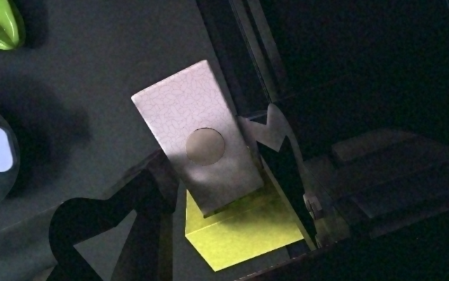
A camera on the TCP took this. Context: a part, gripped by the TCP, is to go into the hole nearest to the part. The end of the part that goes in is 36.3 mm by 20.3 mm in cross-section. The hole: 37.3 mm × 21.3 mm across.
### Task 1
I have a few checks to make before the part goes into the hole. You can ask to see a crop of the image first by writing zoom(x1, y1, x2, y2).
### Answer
zoom(100, 50, 330, 280)
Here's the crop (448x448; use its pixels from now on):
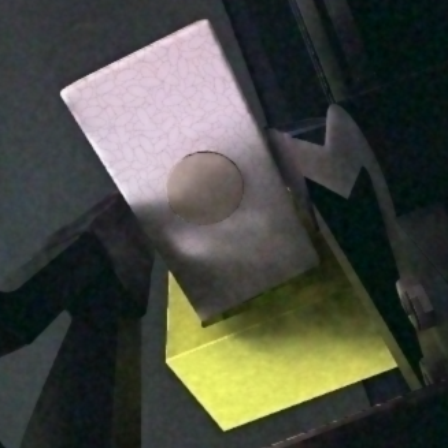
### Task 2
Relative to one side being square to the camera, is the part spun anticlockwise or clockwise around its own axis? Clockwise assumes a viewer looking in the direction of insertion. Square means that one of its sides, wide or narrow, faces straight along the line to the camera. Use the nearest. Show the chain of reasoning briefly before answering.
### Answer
Across its leading end, its midline runs from (199, 303) to (310, 247)
Square to the camera, that would run from (200, 305) to (309, 245)
So it's rolled about 4° clockwise
=> Clockwise
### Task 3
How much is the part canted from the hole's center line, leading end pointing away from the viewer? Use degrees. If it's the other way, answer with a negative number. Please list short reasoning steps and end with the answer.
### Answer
If it were straight, the part would be seen about 49° from end-on
It's seen about 57° from end-on
Its rear end leans 57 - 49 = 8° away from the viewer, so its leading end points toward the viewer
=> -8
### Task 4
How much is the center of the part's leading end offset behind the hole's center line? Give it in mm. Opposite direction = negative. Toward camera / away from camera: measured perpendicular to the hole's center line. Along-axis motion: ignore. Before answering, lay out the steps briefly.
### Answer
Leading end at (255, 275), hole at (256, 278)
Gap along the axis ≈ 3.3 mm
Pushed straight in, it lands at (259, 282)
Its miss has a component of 5.1 px toward the viewer
Scale that way ≈ 2.31 px/mm
Offset = 5.1 / 2.31 = 2.2 mm
=> -2.2
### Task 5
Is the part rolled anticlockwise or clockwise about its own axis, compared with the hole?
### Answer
Anticlockwise
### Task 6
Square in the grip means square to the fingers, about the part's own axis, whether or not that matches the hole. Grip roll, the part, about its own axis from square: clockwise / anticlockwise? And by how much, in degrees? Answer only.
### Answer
Anticlockwise, 5 degrees
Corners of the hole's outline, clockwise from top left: (199, 277), (305, 233), (324, 279), (201, 328)
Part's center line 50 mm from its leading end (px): (174, 124)
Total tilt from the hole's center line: 9 degrees
